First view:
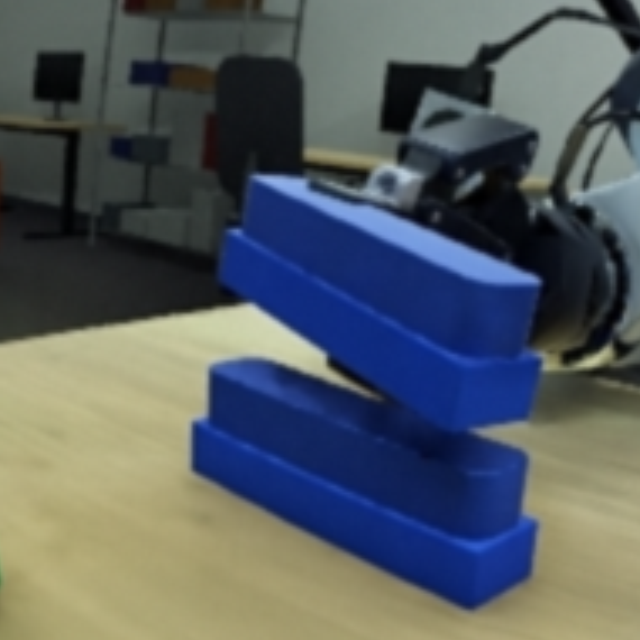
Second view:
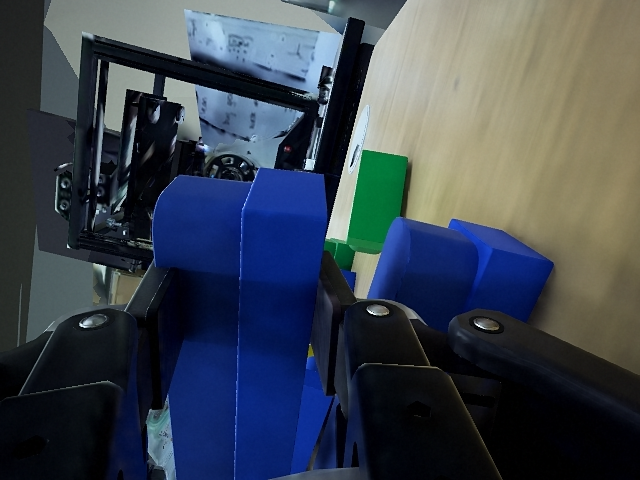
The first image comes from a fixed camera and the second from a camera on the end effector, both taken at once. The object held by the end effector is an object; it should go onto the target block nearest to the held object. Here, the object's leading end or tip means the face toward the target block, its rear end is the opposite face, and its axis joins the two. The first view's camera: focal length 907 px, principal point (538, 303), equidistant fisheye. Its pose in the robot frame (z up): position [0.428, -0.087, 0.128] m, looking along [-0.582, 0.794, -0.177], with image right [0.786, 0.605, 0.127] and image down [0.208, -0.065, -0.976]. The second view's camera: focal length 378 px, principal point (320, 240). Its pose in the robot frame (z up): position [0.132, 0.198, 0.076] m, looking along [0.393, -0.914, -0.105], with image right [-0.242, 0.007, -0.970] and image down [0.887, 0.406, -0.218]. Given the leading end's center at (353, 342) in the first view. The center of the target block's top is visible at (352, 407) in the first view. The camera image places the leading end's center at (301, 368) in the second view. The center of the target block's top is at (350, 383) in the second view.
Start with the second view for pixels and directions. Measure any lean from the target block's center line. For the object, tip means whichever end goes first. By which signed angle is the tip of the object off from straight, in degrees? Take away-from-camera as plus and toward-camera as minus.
-3.8°

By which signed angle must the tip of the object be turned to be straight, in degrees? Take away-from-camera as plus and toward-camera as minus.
+3.8°

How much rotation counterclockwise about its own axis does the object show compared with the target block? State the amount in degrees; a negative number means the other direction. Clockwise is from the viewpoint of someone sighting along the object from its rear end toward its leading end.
-9.3

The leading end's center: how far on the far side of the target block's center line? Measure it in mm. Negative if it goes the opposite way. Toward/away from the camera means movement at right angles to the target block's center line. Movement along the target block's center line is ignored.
-6

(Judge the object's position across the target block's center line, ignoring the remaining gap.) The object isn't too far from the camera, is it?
No, it isn't.

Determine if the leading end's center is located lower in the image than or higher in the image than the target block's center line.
higher

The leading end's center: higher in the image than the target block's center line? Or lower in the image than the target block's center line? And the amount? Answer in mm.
2 mm higher
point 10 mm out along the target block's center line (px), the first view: (354, 376)
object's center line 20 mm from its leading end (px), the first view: (365, 282)
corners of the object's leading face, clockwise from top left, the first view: (217, 280), (289, 280), (529, 420), (448, 433)
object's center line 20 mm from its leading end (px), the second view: (241, 364)
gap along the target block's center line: 19 mm
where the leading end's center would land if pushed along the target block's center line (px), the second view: (355, 379)
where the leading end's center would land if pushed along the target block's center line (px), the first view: (348, 400)

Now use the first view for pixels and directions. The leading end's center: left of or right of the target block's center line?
left

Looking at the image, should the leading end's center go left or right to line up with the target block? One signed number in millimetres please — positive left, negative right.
-1

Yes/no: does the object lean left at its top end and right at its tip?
no

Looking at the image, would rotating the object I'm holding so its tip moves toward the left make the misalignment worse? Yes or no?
Yes
